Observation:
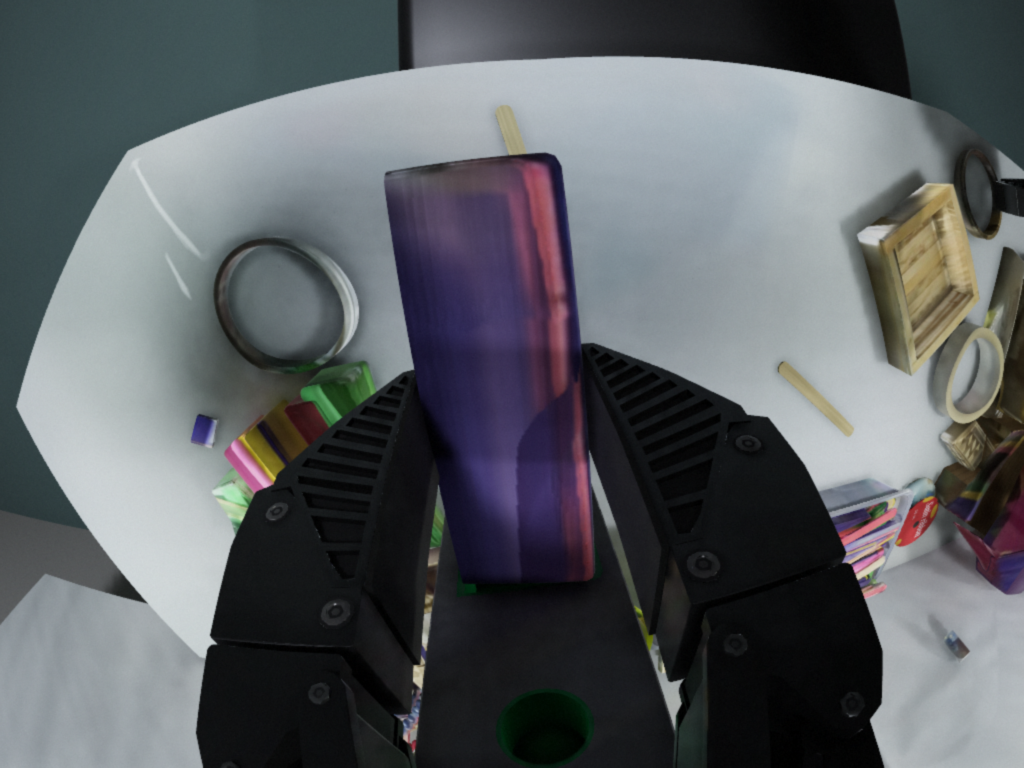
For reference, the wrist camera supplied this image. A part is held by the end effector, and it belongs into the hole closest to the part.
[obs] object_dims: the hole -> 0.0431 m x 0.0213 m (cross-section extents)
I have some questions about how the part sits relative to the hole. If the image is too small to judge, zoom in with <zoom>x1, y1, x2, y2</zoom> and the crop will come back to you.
<zoom>240, 20, 850, 630</zoom>
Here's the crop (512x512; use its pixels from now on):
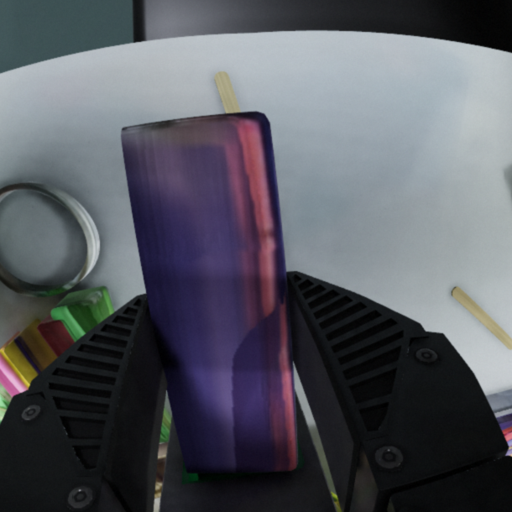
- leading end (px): (242, 457)
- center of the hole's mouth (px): (241, 457)
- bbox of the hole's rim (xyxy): [188, 433, 299, 481]
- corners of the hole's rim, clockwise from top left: (190, 446), (289, 433), (299, 467), (188, 481)
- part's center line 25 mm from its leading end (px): (236, 411)
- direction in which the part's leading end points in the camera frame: [0.11, 0.89, 0.44]
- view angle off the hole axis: 47°
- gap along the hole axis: 2 mm
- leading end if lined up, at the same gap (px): (241, 454)
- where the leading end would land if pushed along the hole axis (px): (243, 460)
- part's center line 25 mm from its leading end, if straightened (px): (235, 407)
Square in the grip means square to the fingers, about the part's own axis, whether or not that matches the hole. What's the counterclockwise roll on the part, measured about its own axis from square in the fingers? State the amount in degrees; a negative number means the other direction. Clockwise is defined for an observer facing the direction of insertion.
-6
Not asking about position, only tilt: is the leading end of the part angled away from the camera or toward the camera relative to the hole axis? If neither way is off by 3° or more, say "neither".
away
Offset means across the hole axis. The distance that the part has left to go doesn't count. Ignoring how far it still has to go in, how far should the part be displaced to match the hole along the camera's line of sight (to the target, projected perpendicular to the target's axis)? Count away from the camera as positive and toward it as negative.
+2 mm
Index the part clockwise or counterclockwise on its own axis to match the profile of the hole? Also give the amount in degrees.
counterclockwise, 6°
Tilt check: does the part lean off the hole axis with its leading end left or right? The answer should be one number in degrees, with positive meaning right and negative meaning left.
-1
